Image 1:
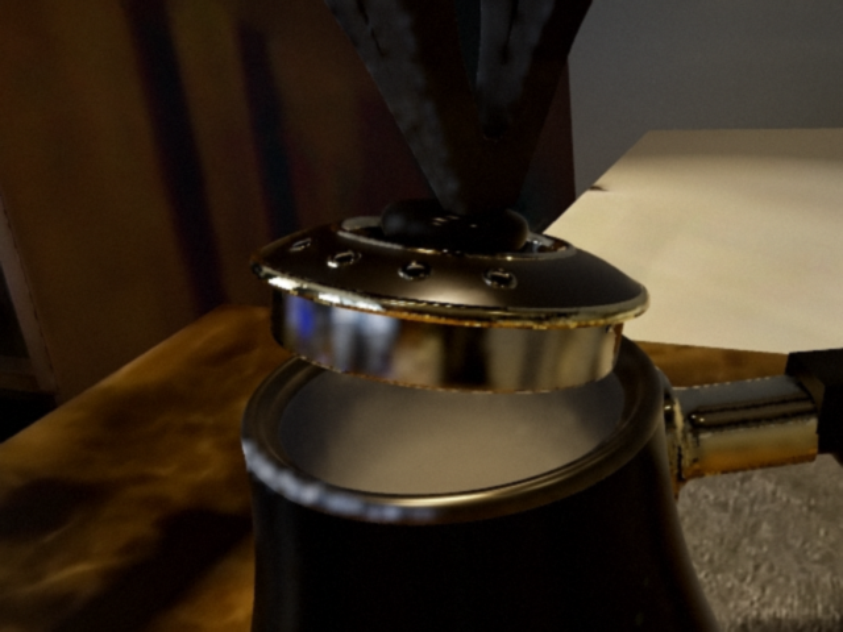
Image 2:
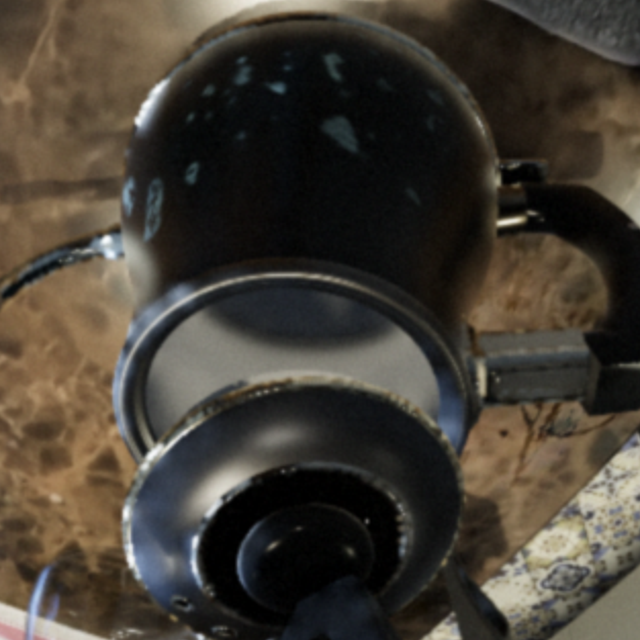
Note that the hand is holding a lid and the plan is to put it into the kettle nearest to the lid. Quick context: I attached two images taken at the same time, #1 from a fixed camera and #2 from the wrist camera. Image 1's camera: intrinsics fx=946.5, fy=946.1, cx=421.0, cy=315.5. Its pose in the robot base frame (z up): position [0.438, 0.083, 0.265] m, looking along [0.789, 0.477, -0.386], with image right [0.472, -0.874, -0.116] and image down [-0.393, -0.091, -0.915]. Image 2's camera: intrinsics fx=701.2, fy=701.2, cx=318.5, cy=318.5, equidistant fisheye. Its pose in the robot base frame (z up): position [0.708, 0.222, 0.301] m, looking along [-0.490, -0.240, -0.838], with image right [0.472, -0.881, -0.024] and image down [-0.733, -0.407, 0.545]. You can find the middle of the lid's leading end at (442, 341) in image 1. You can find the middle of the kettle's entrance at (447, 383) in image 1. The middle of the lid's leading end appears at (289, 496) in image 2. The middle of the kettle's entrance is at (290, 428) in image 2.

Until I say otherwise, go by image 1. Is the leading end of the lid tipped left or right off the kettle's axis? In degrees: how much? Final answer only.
left, 12.1°
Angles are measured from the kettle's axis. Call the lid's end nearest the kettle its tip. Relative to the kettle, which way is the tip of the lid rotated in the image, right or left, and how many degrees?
Left, 12.1 degrees
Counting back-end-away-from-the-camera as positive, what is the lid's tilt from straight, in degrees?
10.3 degrees
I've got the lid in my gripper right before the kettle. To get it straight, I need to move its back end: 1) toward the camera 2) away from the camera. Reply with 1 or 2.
1
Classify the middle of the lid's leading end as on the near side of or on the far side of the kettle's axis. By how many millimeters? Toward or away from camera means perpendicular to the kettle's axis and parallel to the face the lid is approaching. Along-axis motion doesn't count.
near side, 10 mm
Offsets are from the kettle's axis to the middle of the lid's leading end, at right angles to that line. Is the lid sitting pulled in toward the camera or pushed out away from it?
Pulled in toward the camera, 10 mm.
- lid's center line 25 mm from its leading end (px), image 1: (454, 220)
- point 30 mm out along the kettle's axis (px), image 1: (432, 255)
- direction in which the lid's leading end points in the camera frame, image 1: [-0.09, 0.97, 0.21]
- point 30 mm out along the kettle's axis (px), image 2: (283, 519)
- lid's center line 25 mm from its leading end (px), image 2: (307, 564)
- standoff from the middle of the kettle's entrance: 14 mm
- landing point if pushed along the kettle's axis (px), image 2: (292, 455)
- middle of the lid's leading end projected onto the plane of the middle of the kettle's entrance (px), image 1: (450, 403)
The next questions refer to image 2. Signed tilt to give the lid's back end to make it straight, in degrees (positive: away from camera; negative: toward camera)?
+11.6°
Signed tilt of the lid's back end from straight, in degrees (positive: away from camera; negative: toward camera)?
-11.6°
